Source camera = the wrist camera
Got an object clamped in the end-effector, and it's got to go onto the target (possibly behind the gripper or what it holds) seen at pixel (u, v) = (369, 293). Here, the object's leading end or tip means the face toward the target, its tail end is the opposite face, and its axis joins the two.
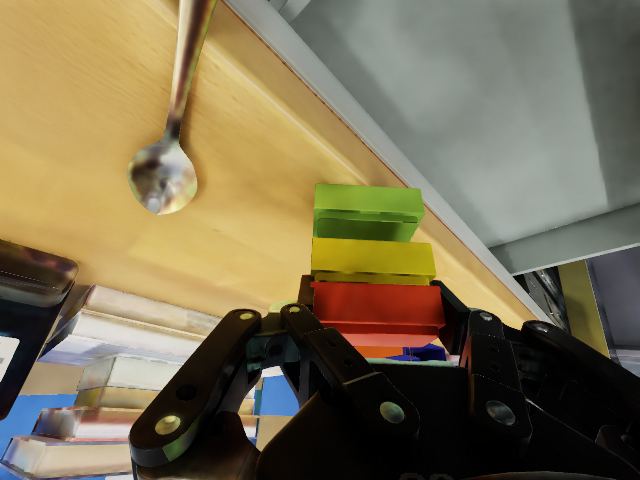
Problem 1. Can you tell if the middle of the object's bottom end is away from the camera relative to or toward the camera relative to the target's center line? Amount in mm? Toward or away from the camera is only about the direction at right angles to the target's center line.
0 mm
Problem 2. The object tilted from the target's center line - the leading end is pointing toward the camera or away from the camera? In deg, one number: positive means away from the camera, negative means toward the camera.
-1
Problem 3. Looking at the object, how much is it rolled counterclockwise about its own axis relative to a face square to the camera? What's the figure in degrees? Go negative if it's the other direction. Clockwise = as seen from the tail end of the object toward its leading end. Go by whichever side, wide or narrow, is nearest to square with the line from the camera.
-12
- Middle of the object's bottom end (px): (369, 294)
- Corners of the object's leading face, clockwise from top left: (310, 281), (440, 285), (418, 306), (309, 302)
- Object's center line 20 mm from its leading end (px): (372, 332)
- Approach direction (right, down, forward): [0.03, -0.85, 0.52]
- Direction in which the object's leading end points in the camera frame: [0.02, -0.86, 0.51]
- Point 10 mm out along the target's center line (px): (370, 311)
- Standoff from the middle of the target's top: 1 mm
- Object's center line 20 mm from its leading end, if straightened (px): (371, 332)
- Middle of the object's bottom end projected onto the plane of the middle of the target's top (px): (369, 293)
